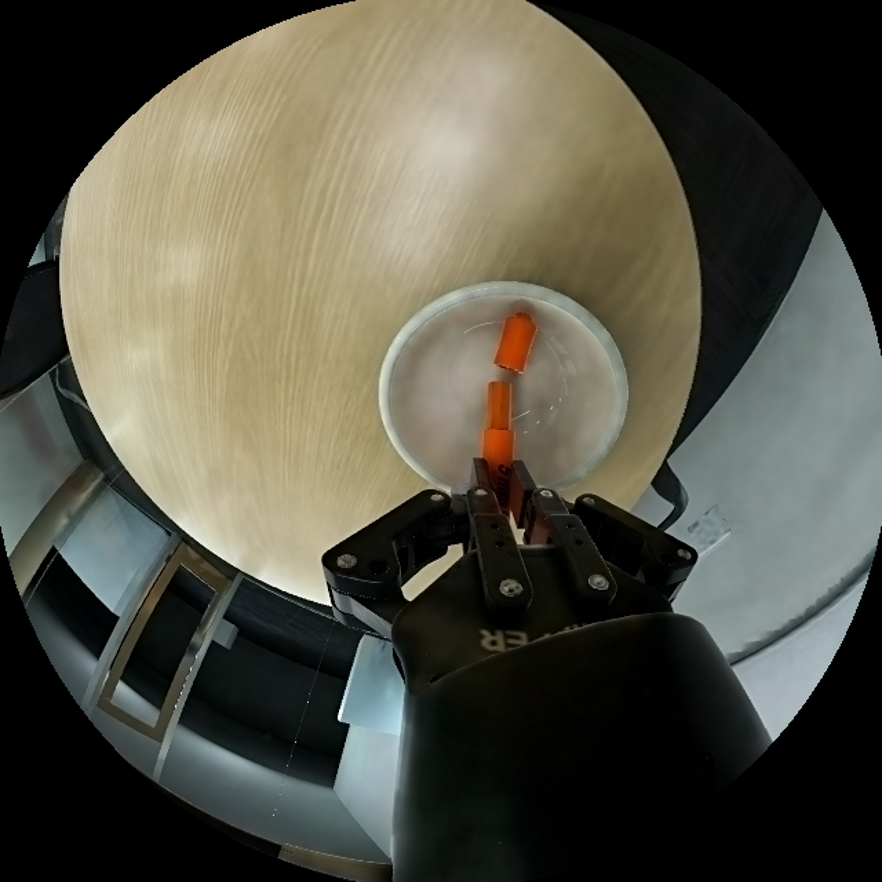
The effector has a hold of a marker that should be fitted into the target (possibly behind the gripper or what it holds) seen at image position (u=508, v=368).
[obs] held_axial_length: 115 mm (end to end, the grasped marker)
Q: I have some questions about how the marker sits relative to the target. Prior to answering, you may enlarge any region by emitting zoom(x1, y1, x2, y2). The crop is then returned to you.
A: zoom(430, 330, 570, 470)
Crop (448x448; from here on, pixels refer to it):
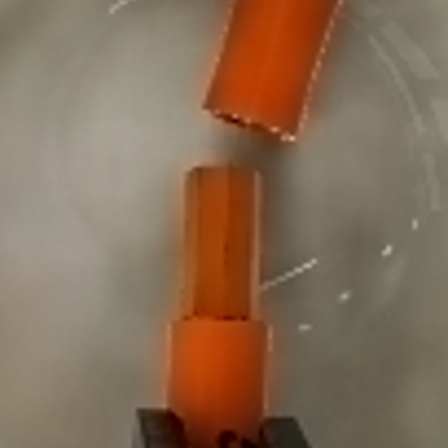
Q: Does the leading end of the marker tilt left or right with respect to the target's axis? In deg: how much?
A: left, 15°
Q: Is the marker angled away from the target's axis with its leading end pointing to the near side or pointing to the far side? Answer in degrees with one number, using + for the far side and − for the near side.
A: 13
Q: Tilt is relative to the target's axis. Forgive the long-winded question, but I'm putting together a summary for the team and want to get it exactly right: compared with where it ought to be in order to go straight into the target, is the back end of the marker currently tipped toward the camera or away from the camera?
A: Toward
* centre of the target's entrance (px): (249, 125)
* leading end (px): (223, 173)
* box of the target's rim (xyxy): [208, 111, 289, 138]
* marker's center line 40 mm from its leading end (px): (216, 398)
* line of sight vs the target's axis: 85°
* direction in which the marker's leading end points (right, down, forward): [0.06, -1.00, 0.06]
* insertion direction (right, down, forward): [0.28, -0.94, -0.20]
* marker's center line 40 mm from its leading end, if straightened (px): (157, 383)
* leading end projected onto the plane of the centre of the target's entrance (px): (239, 124)
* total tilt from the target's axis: 20°
